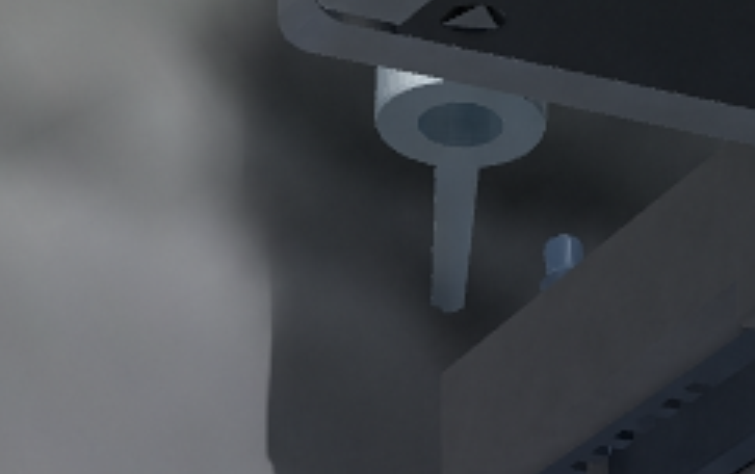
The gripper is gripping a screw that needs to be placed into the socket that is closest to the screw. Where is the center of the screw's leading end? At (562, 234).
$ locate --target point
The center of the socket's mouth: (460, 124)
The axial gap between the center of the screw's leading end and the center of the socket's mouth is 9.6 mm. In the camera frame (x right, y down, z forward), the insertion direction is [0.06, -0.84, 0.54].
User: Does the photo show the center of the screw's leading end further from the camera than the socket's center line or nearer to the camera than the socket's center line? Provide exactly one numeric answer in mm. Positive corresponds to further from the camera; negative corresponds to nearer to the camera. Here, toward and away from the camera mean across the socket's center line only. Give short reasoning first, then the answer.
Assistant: Leading end at (562, 234), socket at (460, 124)
Gap along the axis ≈ 9.6 mm
Pushed straight in, it lands at (564, 141)
Its miss has a component of 13.6 px further from the camera
Scale that way ≈ 5.82 px/mm
Offset = 13.6 / 5.82 = 2.3 mm
Final answer: 2.3
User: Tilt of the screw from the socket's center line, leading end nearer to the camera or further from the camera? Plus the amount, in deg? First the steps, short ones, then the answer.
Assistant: If it were straight, the screw would be seen about 60° from end-on
It's seen about 51° from end-on
Its rear end leans 60 - 51 = 9° nearer to the camera, so its leading end points further from the camera
Final answer: 9 degrees further
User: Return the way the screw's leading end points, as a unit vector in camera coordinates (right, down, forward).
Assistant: [-0.03, -0.74, 0.67]
